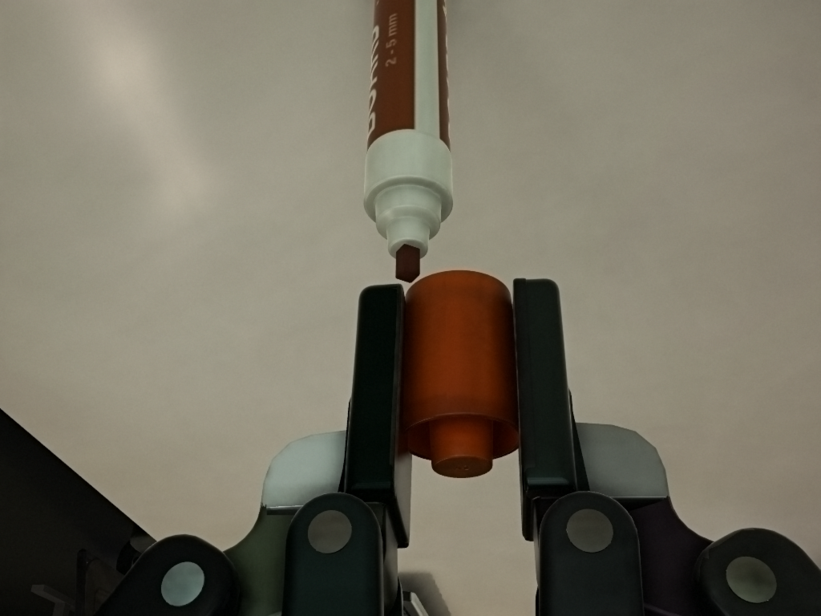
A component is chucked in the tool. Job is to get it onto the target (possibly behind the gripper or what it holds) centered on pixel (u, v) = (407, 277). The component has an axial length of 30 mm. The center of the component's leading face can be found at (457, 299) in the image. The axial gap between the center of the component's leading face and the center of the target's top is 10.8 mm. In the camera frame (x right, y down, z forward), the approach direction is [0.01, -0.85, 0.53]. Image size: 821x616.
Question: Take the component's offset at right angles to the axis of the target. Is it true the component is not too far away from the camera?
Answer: Yes
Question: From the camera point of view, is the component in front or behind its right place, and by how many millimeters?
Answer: In front, 9.1 mm
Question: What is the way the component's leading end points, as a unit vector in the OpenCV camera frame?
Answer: [0.01, -0.85, 0.53]
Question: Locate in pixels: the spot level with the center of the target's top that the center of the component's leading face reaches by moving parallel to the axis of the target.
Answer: (456, 247)
